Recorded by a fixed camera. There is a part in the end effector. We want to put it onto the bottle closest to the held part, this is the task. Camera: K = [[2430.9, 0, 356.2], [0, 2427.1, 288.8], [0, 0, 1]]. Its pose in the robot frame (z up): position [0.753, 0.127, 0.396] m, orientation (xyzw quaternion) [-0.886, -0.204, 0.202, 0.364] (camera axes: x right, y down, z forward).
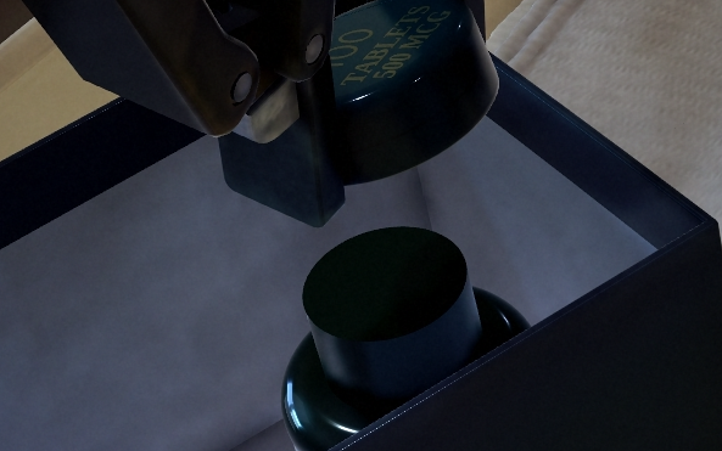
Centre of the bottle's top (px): (384, 282)
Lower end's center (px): (396, 122)
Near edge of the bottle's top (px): (398, 337)
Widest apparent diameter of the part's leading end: 223 px
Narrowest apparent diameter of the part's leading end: 96 px
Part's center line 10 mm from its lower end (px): (374, 75)
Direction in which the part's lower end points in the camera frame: [0.39, 0.78, 0.48]
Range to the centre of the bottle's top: 44.4 cm
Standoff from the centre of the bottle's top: 30.7 mm
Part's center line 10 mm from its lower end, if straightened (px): (385, 77)
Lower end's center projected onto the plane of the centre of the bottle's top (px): (429, 250)
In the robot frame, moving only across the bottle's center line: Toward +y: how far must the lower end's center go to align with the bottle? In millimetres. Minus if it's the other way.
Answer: -10.3
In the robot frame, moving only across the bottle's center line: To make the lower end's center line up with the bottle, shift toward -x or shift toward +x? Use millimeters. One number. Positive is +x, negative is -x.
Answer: -3.7
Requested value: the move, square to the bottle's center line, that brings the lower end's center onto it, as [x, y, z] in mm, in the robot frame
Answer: [-3.7, -10.3, 0.0]
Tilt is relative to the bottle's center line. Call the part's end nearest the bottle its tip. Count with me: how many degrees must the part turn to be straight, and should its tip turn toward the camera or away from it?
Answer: 11 degrees, away from the camera.
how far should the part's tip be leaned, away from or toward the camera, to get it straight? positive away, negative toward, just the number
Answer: +11°
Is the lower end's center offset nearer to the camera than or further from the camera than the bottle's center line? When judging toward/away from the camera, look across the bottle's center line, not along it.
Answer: Further
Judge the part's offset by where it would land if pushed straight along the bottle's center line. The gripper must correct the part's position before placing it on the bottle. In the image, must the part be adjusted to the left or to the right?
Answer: To the left
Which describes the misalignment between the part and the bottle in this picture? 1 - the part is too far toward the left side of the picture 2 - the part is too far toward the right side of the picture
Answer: 2
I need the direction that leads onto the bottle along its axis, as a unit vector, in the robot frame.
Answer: [0.00, 0.00, -1.00]
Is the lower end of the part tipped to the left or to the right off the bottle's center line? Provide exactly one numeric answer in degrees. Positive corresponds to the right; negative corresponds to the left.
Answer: 10
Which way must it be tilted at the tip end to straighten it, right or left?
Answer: left
